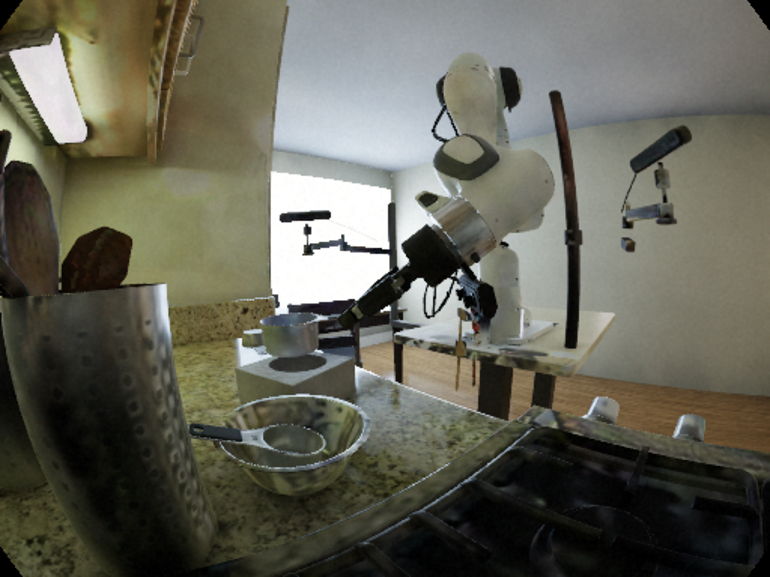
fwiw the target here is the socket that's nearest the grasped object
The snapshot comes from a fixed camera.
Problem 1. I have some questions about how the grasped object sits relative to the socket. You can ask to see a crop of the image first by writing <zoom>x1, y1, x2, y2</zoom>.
<zoom>210, 270, 370, 430</zoom>
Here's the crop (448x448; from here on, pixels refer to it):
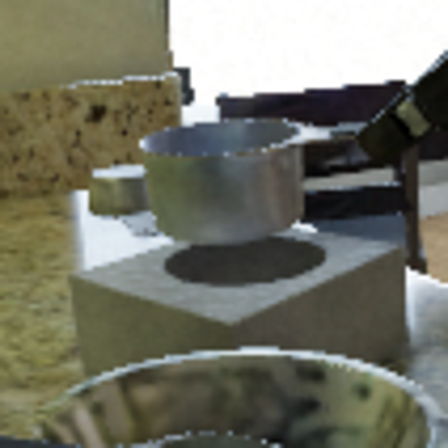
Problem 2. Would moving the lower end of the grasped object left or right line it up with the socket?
right
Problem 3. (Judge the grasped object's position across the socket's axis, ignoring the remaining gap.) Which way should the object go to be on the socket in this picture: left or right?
right
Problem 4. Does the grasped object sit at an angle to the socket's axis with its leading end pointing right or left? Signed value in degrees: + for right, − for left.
1.7
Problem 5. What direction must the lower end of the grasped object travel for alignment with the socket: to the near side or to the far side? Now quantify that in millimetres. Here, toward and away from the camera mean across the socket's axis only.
Can't tell exactly from this view: probably between 42.0 mm to the near side and 12.0 mm to the near side. I'd look again from closer, or from another side.
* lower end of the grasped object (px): [229, 221]
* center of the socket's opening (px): [245, 259]
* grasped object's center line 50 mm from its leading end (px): [219, 129]
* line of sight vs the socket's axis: 73.0°
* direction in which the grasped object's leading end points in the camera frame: [0.04, 0.99, 0.13]
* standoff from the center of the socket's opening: 13.6 mm
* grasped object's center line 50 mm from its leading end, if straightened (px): [222, 127]
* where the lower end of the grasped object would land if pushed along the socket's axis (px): [231, 245]
